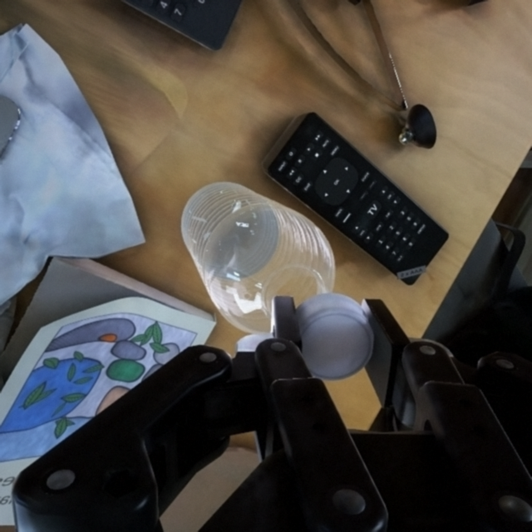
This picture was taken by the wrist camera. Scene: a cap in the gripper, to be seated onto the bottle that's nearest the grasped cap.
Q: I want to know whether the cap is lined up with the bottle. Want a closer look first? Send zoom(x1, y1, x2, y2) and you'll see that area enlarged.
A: zoom(220, 230, 380, 390)
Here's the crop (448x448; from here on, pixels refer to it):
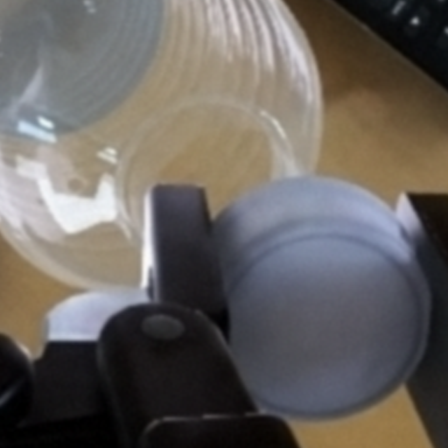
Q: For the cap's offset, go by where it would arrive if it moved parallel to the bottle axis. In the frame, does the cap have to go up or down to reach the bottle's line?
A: It has to go up in the frame.
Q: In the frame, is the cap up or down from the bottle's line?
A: It's down from the line in the frame.
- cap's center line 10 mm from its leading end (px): [315, 319]
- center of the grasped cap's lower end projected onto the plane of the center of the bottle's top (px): [225, 202]
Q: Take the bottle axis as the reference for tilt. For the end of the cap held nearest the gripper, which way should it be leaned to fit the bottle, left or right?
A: right
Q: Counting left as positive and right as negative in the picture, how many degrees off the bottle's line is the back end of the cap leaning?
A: 13°
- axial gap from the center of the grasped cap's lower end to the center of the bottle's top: 30.0 mm
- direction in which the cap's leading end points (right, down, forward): [-0.03, -0.32, 0.95]
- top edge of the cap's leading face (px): [307, 174]
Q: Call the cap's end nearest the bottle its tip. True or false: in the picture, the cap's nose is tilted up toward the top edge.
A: True
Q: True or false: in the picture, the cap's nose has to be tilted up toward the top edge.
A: False
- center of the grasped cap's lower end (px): [302, 280]
